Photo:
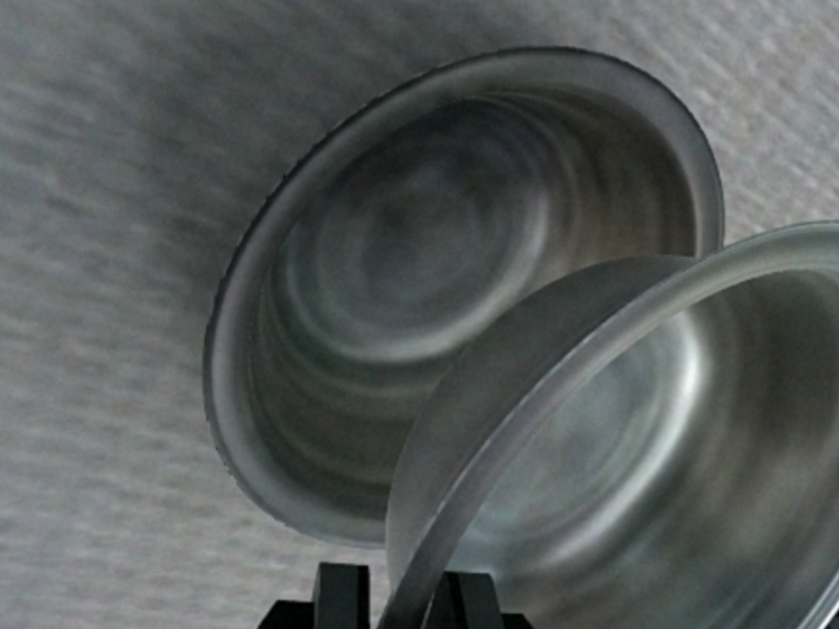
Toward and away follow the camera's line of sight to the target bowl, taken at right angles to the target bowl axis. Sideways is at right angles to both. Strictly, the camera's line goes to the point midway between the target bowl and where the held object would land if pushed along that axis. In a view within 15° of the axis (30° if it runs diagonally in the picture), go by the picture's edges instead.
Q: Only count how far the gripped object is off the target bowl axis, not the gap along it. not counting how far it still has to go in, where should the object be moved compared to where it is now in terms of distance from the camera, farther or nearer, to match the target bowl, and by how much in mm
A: nearer, 5.8 mm
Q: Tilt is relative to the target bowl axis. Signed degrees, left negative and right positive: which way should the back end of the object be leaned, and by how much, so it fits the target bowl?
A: -4.7°
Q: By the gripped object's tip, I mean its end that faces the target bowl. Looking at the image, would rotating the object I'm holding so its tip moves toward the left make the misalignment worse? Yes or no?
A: Yes
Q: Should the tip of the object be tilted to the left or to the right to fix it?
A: The tip should be tilted to the right.
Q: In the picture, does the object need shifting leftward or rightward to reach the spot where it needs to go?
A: It needs shifting rightward.
